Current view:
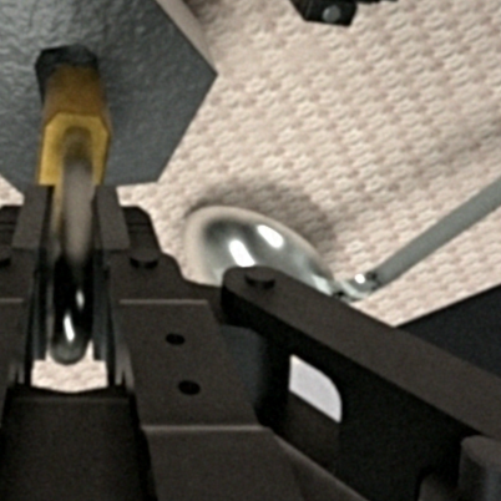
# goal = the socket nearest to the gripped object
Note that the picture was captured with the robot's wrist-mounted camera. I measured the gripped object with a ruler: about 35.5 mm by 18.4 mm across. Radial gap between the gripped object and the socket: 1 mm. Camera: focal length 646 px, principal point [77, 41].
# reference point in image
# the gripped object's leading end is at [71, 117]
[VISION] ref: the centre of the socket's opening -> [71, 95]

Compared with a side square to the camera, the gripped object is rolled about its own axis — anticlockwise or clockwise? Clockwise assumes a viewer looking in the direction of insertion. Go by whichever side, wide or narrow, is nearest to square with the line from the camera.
Clockwise

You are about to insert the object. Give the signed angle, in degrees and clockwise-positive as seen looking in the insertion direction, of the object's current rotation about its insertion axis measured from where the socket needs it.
+16.9°

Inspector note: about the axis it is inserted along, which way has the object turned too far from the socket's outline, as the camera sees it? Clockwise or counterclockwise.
clockwise

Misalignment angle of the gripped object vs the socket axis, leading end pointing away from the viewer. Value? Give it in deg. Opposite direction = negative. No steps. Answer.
+8.0

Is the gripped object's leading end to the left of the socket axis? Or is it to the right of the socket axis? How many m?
0.000 m

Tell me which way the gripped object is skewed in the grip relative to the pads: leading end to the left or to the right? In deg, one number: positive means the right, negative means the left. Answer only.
-0.3

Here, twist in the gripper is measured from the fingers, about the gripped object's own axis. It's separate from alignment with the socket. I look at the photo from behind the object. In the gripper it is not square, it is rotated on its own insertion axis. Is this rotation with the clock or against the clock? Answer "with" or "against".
with

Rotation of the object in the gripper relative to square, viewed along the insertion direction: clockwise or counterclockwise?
Clockwise

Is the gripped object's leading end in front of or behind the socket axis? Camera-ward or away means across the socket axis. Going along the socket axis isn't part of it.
Behind

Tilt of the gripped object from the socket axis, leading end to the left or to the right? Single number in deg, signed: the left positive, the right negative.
+0.7

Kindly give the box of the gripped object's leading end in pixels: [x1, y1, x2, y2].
[39, 64, 105, 166]

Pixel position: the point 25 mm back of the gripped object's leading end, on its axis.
[71, 158]

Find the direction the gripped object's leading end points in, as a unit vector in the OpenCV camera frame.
[-0.01, -0.35, 0.94]

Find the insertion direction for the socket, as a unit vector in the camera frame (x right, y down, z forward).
[0.01, -0.48, 0.88]

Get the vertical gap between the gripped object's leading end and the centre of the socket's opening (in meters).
0.008

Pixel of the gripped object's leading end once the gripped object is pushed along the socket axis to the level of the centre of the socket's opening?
[72, 103]

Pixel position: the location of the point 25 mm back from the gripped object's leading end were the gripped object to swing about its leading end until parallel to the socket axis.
[70, 168]

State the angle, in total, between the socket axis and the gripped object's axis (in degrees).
8.0
